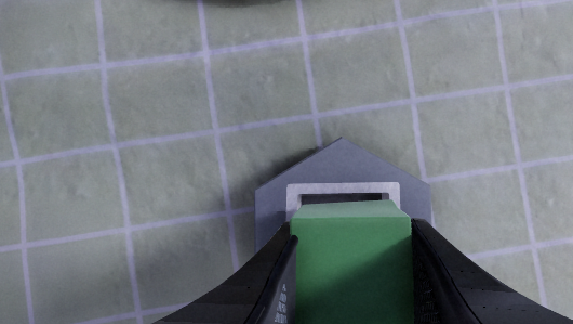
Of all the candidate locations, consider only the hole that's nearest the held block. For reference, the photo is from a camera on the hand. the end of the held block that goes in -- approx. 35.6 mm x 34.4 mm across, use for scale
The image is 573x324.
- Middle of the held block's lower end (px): x=349, y=247
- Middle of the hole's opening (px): x=344, y=239
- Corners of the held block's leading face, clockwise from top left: x=300, y=203, x=393, y=199, x=398, y=291, x=304, y=295
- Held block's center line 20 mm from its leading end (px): x=350, y=263
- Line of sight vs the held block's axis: 14 degrees
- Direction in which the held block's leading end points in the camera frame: [0.01, 0.05, 1.00]

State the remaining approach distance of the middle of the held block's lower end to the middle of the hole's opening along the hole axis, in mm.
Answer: Can't tell exactly when looking along the axis: about 0 to 15 mm. A look from the side would help.
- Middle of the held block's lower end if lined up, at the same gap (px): x=344, y=243
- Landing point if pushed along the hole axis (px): x=348, y=243

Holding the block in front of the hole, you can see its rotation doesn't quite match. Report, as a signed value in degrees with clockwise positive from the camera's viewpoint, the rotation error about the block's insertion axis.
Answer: -2 degrees

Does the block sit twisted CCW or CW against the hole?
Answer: It sits twisted 2° CCW.

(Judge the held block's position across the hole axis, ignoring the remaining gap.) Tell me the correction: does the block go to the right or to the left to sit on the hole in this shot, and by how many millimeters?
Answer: To the left, 1.7 millimeters

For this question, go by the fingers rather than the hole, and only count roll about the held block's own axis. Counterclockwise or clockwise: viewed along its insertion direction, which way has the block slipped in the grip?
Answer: It has slipped counterclockwise in the grip.

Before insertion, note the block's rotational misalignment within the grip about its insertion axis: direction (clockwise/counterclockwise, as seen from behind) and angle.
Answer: Counterclockwise, 2°

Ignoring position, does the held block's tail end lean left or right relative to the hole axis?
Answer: Left

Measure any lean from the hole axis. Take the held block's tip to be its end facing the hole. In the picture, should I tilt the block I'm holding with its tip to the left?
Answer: Yes

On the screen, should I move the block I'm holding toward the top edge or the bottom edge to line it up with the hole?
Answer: top

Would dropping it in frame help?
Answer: No
